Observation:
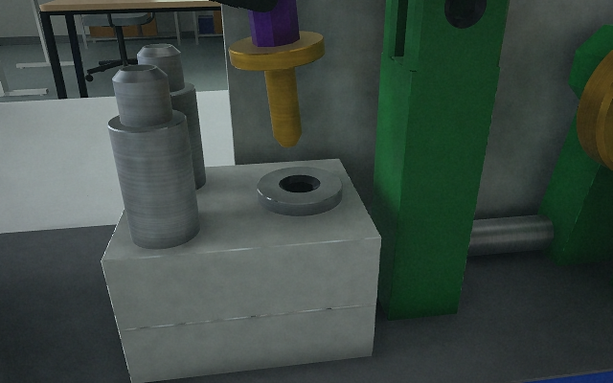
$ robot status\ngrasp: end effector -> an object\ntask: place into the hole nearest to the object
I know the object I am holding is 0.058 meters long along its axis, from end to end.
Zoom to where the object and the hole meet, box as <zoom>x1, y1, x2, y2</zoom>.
<zoom>150, 20, 410, 280</zoom>
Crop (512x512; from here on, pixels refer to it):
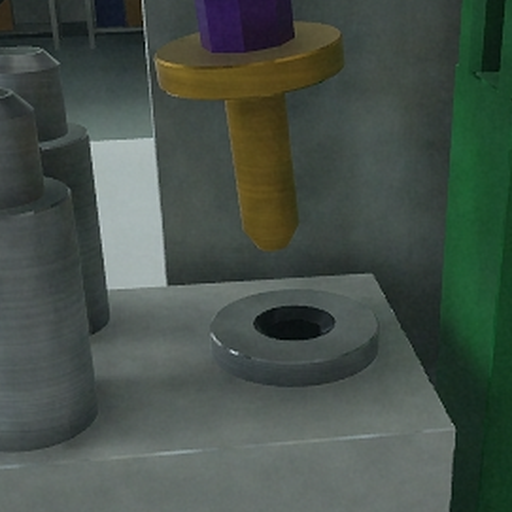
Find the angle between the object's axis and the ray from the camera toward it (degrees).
66 degrees
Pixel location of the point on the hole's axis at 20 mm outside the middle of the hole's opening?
(292, 196)
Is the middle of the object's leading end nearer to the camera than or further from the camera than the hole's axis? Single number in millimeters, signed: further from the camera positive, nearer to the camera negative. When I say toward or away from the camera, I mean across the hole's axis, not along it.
-4.5
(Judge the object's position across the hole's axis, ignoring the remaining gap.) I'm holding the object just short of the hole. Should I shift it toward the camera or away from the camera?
I should shift it away from the camera.
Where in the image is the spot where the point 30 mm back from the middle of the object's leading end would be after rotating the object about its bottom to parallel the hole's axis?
(267, 22)
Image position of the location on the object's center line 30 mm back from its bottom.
(246, 25)
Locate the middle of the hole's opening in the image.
(294, 322)
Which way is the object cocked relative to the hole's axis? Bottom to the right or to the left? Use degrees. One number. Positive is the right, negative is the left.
5
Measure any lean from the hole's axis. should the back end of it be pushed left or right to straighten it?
right
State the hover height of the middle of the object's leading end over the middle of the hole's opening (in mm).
14.5 mm
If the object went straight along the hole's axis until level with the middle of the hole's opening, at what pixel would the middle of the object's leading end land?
(276, 336)
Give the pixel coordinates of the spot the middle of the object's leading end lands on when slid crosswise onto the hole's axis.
(292, 232)
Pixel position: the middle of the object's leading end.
(273, 244)
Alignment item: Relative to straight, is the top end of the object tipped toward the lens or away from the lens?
The top end is tipped 3° toward the lens.
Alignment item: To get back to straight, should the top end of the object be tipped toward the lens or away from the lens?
The top end should be tipped 3° away from the lens.
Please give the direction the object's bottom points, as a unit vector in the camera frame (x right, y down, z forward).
[0.10, 0.86, 0.50]
